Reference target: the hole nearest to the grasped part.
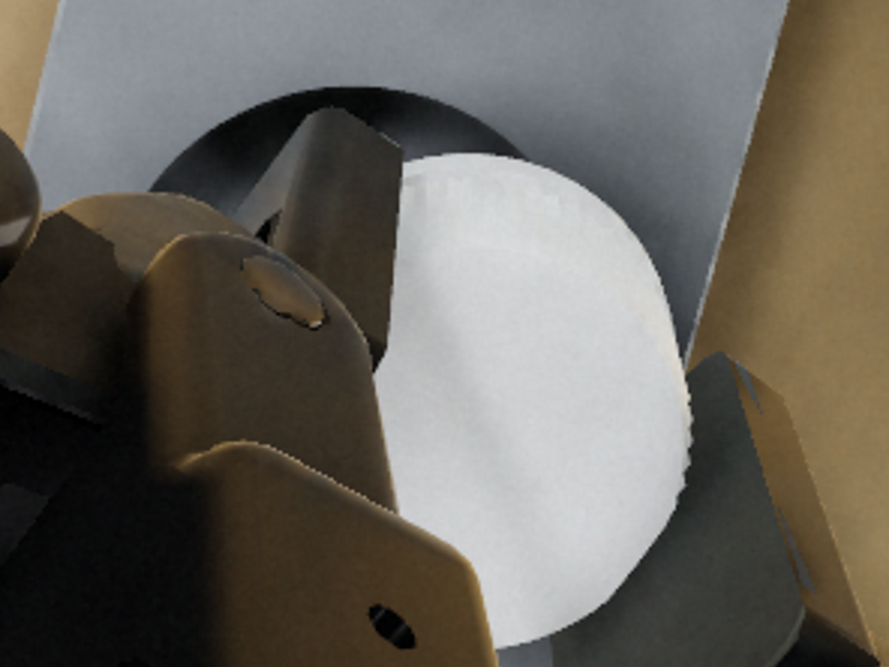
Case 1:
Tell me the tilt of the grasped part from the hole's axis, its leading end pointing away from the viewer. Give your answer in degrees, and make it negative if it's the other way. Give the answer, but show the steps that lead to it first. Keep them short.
If it were straight, the grasped part would be seen about 21° from end-on
It's seen about 23° from end-on
Its rear end leans 23 - 21 = 2° away from the viewer, so its leading end points toward the viewer
=> -2
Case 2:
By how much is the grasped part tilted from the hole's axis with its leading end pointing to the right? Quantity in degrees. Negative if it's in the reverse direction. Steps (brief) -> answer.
Leading end at [465, 352]
10 mm back along its center line: [467, 409]
If it were straight, that would be at [474, 403]
The difference has a component of 7.7 px to the left
At about 14.27 px/mm, that's 7.7 / 14.27 = 0.5 mm
Its rear end leans asin(0.5 / 10) = 3° that way, so its leading end points to the right
=> +3
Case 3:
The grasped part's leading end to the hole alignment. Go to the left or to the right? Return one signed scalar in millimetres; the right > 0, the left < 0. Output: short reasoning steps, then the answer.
Leading end at [465, 352], hole at [350, 322]
Gap along the axis ≈ 1.8 mm
Pushed straight in, it lands at [463, 343]
Its miss has a component of 109.9 px to the right
Scale that way ≈ 13.25 px/mm
Offset = 109.9 / 13.25 = 8.3 mm
=> -8.3
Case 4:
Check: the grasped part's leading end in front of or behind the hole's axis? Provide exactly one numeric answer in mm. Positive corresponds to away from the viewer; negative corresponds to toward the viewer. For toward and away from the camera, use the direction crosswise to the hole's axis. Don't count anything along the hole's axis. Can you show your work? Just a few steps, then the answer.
Leading end at [465, 352], hole at [350, 322]
Gap along the axis ≈ 1.8 mm
Pushed straight in, it lands at [463, 343]
Its miss has a component of 36.2 px away from the viewer
Scale that way ≈ 12.63 px/mm
Offset = 36.2 / 12.63 = 2.9 mm
=> +2.9
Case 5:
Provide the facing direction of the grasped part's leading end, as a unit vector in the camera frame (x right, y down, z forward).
[-0.06, -0.18, 0.98]
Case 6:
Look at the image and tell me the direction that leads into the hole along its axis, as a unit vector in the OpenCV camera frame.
[-0.11, -0.14, 0.98]
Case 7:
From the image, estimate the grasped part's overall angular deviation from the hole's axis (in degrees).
4
